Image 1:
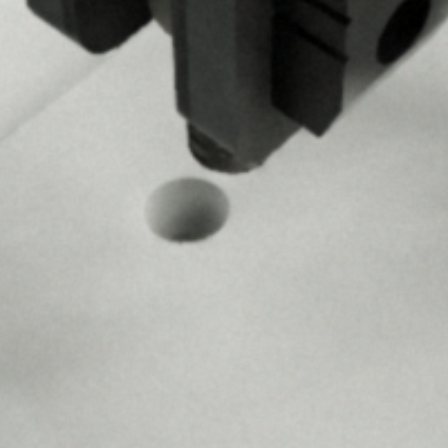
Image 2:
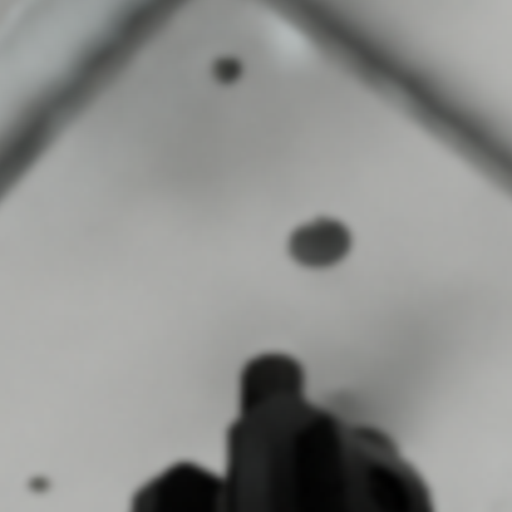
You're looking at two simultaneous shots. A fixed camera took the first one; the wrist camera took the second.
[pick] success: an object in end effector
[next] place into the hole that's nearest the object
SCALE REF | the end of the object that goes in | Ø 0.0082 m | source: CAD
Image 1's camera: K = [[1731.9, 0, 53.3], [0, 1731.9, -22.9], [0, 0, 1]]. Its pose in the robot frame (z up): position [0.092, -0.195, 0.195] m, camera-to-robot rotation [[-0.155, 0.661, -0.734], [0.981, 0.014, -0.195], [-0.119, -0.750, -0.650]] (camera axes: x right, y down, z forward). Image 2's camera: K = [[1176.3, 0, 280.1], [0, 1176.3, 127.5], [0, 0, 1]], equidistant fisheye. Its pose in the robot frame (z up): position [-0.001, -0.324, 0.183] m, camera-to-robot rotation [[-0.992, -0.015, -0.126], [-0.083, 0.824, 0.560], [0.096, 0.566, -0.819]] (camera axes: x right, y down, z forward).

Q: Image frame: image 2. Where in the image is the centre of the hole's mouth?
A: (319,243)

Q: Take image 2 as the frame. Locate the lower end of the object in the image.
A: (272,372)

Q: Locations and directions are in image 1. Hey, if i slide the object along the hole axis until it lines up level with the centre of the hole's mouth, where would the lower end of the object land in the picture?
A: (241,271)

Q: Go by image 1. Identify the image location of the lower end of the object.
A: (231,142)

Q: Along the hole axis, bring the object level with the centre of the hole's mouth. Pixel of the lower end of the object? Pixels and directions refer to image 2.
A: (260,277)

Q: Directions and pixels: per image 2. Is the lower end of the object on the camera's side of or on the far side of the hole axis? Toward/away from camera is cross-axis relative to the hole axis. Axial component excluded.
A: Far side

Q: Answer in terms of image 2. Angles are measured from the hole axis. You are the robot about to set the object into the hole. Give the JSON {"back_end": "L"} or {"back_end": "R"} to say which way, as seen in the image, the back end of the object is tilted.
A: {"back_end": "L"}

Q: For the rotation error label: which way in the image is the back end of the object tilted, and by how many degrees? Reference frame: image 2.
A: Left, 5.6°

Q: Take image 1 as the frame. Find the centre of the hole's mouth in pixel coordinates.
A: (185,208)

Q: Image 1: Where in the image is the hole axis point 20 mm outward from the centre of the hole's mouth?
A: (171,73)

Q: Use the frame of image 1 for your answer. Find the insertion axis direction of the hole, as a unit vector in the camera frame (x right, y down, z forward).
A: [0.12, 0.75, 0.65]

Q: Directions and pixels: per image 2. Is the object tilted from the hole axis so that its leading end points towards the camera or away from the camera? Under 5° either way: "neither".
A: neither

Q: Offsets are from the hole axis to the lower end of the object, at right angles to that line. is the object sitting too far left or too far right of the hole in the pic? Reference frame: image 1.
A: too far right

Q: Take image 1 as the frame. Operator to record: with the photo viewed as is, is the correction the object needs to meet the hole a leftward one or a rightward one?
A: Leftward
